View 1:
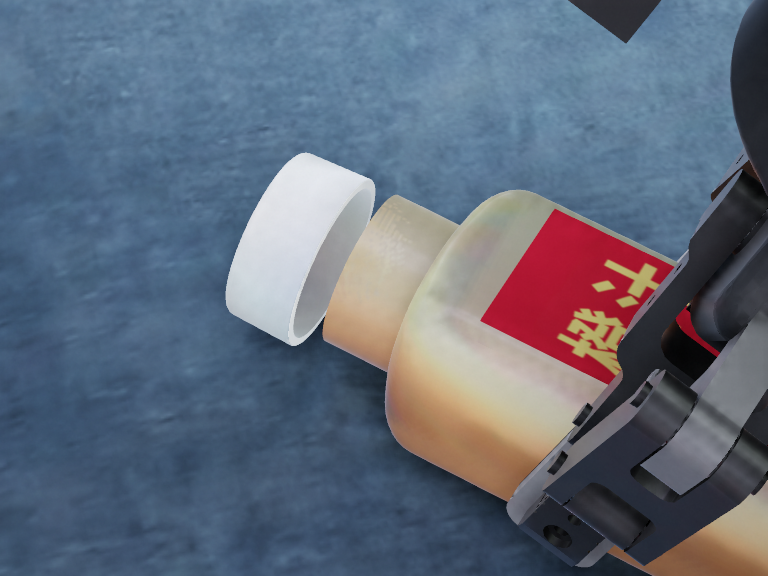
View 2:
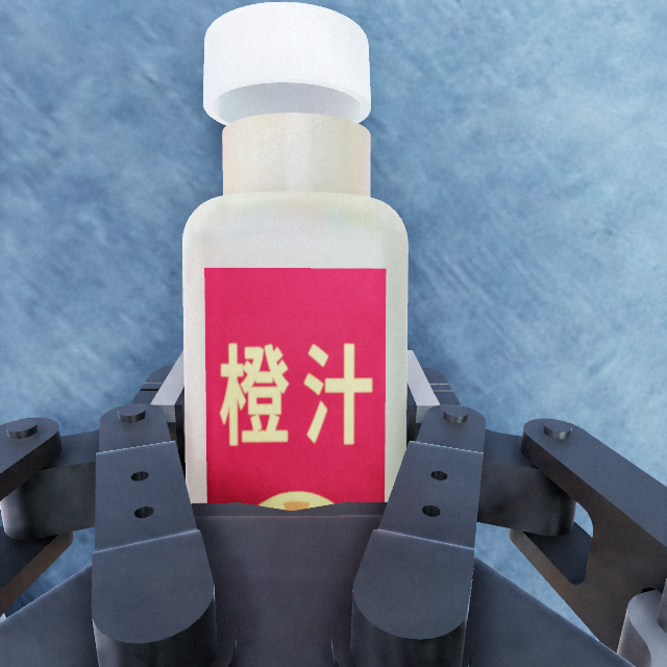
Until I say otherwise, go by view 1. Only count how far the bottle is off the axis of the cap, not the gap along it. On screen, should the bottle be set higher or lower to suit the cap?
lower
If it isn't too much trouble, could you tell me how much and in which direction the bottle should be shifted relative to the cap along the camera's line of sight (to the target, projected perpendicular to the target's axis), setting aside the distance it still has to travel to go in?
1.1 mm toward the camera
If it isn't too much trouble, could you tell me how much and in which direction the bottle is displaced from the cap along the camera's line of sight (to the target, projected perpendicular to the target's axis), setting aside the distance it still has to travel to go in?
1.1 mm away from the camera
